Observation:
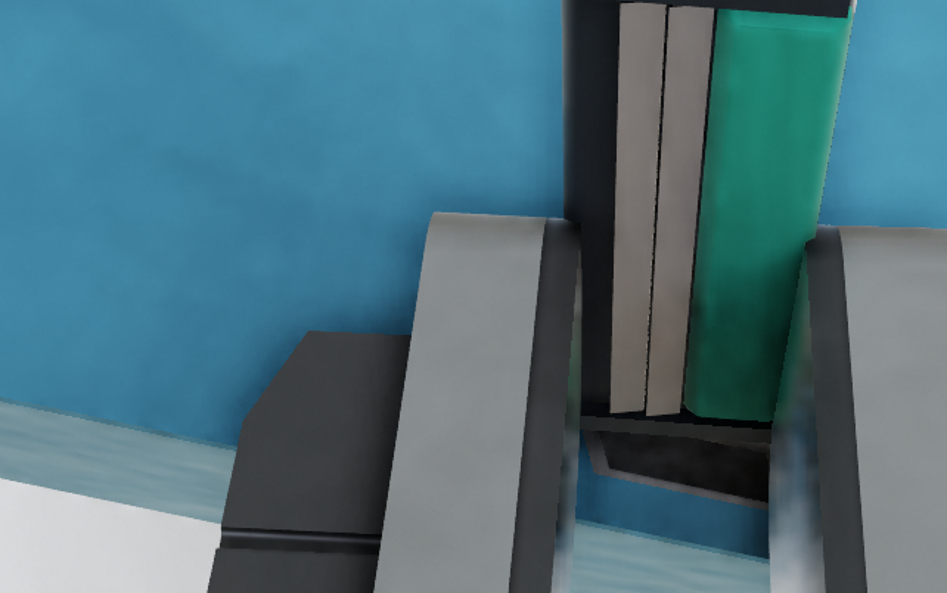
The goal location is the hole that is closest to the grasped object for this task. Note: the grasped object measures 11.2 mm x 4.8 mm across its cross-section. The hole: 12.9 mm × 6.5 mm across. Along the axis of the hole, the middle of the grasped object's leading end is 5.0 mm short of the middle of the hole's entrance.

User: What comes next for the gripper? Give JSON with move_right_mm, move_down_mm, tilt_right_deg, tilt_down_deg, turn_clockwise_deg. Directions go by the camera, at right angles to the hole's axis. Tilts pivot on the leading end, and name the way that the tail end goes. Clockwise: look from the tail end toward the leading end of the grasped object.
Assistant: {"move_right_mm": 3.3, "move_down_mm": 0.6, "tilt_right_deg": 7, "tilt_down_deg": 13, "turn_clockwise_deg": 5}
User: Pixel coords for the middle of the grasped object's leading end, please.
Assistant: [675, 397]
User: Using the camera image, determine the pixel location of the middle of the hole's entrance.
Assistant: [720, 432]
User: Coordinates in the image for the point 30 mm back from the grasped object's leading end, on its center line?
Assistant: [702, 63]
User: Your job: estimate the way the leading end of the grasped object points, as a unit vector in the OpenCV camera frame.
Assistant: [-0.05, 0.55, 0.83]
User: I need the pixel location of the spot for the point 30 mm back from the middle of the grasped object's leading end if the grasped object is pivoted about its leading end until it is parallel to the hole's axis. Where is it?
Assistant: [803, 215]
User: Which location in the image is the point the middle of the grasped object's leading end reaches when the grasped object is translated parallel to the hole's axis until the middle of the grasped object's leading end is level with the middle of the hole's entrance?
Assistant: [660, 419]
